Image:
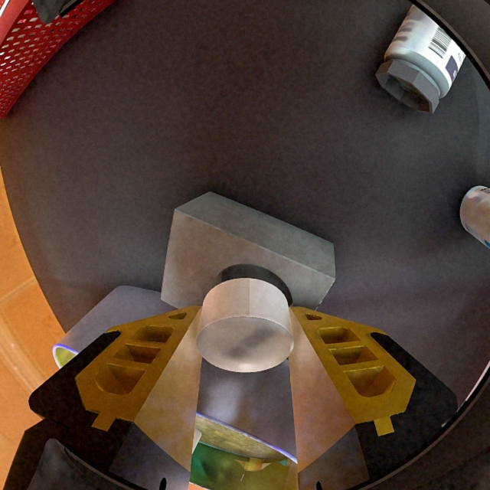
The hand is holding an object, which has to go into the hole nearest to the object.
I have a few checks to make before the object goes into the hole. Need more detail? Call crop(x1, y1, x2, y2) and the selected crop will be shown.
crop(170, 220, 320, 370)
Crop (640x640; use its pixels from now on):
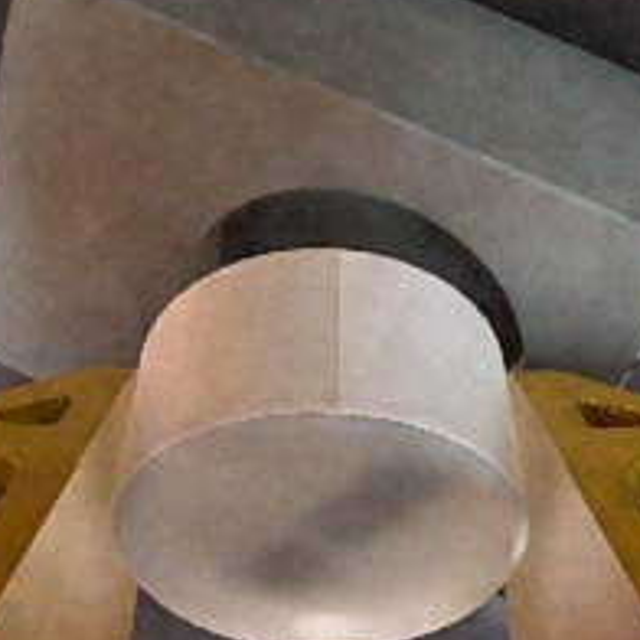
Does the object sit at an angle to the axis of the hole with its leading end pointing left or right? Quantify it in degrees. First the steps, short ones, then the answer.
Leading end at [321, 386]
10 mm back along its center line: [320, 466]
If it were straight, that would be at [288, 454]
The difference has a component of 34.3 px right
At about 11.31 px/mm, that's 34.3 / 11.31 = 3.0 mm
Its tail end leans asin(3.0 / 10) = 17° that way, so its leading end points left
=> left, 17 deg
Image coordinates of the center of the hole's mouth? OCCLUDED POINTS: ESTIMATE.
[344, 347]
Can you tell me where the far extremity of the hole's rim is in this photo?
[290, 459]
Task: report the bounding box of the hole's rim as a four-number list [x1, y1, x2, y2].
[179, 189, 523, 480]
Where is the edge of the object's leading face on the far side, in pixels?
[270, 491]
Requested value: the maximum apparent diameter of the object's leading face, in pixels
362 px
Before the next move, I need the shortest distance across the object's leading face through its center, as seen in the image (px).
249 px
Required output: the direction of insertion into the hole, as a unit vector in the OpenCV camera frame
[0.29, -0.39, 0.87]
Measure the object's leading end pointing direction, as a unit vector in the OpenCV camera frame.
[0.01, -0.51, 0.86]
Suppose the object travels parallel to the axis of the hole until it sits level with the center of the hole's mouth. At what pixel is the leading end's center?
[342, 343]
